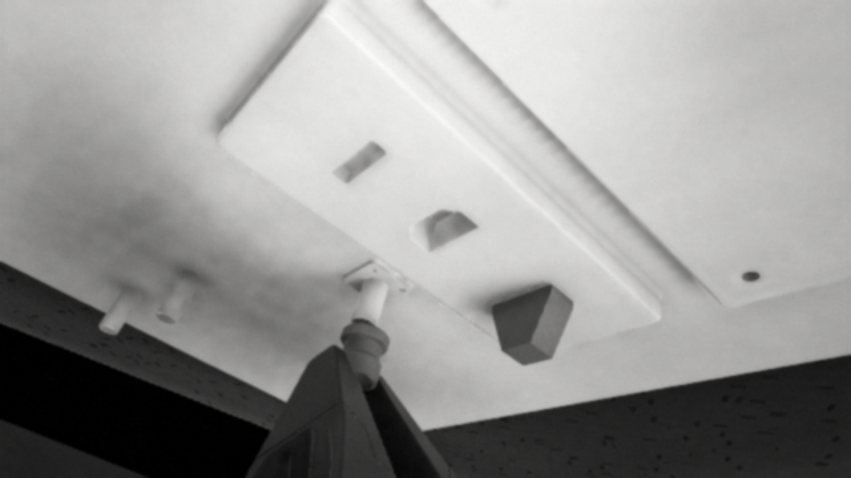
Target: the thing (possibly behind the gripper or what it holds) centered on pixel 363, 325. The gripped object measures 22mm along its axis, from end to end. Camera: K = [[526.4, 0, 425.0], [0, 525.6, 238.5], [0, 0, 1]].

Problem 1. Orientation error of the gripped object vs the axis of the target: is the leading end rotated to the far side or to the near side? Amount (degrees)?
Far side, 1.3°

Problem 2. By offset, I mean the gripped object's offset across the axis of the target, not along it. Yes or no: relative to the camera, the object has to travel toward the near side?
No

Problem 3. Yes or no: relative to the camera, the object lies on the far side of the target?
No

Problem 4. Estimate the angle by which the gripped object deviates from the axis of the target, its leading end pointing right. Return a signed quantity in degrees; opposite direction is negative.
-1.3
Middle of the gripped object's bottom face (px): (366, 335)
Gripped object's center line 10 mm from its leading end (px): (358, 365)
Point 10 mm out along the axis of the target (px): (353, 353)
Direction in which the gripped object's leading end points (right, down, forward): [0.18, -0.75, 0.63]
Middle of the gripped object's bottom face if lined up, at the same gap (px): (359, 336)
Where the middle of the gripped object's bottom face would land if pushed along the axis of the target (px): (370, 324)
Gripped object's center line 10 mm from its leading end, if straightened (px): (357, 365)
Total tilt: 1.8°
